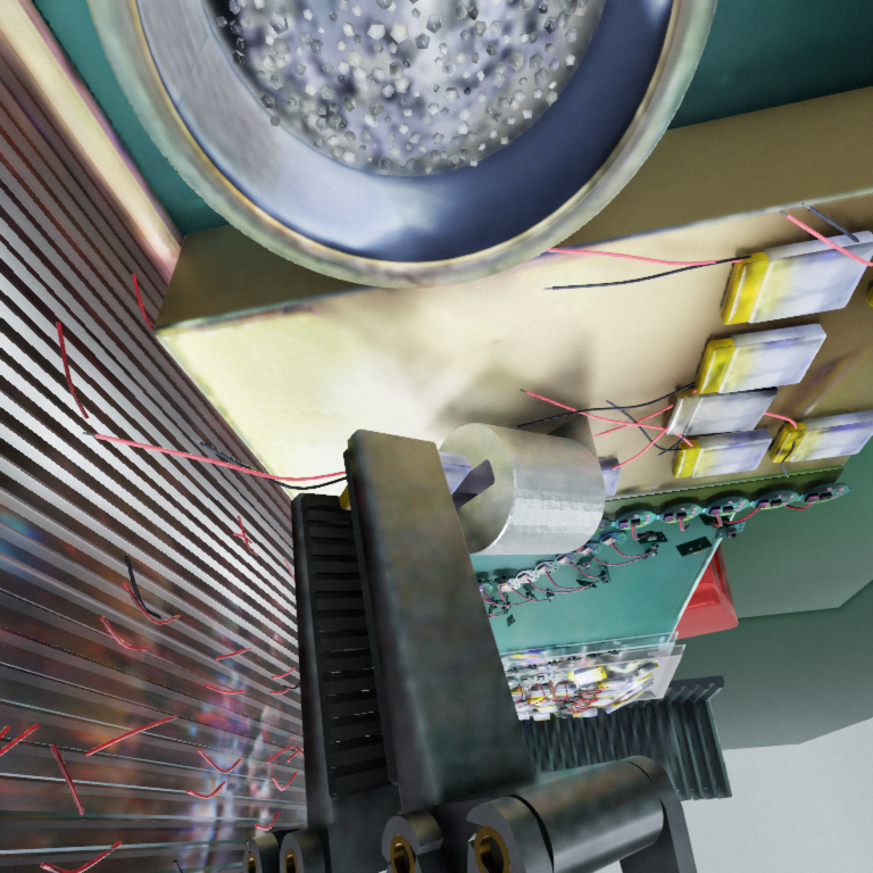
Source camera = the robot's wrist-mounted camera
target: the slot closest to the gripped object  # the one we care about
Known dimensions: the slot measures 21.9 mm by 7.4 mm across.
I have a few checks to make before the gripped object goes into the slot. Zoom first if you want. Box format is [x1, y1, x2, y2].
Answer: [130, 300, 510, 680]
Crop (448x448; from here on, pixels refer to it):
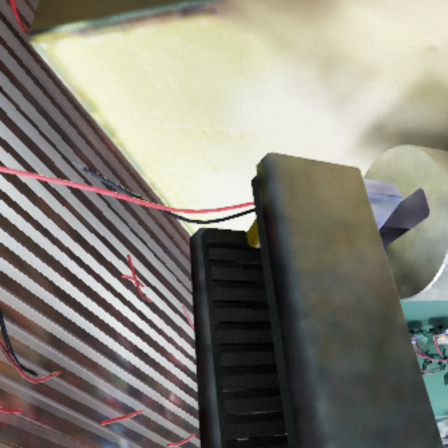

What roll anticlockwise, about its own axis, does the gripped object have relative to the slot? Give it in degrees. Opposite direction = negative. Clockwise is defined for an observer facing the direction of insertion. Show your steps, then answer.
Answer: Across its leading end, its midline runs from (373, 211) to (382, 229)
Matched to the slot, that would run from (374, 209) to (380, 231)
So it's rolled about 16° anticlockwise
Answer: 16

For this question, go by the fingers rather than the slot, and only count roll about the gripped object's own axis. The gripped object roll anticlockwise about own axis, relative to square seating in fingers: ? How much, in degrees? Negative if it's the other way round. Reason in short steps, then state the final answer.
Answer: Across its leading end, its midline runs from (373, 211) to (382, 229)
Square in the fingers, that would run from (374, 209) to (380, 231)
So it's rolled about 15° anticlockwise
Answer: 15

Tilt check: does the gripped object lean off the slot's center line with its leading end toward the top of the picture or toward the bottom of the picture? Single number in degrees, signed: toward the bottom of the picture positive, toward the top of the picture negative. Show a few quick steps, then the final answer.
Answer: Leading end at (377, 220)
50 mm back along its center line: (164, 200)
If it were straight, that would be at (163, 202)
The difference has a component of 2.2 px toward the top of the picture
At about 5.57 px/mm, that's 2.2 / 5.57 = 0.4 mm
Its tail end leans asin(0.4 / 50) = 0° that way
Answer: 0

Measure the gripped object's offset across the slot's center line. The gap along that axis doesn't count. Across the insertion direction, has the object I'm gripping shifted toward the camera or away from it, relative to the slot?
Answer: It has shifted toward the camera.

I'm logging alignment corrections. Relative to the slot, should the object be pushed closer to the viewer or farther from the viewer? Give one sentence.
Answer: It should be pushed farther from the viewer.

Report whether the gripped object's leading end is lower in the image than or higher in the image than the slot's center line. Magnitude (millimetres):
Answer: Lower, 0.1 mm

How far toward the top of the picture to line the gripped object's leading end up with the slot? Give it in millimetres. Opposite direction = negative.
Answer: 0.1
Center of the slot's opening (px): (397, 221)
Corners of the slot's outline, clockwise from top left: (367, 227), (422, 185), (431, 214), (374, 254)
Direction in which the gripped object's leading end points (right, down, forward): [0.79, 0.12, 0.61]
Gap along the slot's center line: 8.2 mm
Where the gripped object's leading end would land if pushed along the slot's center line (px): (404, 222)
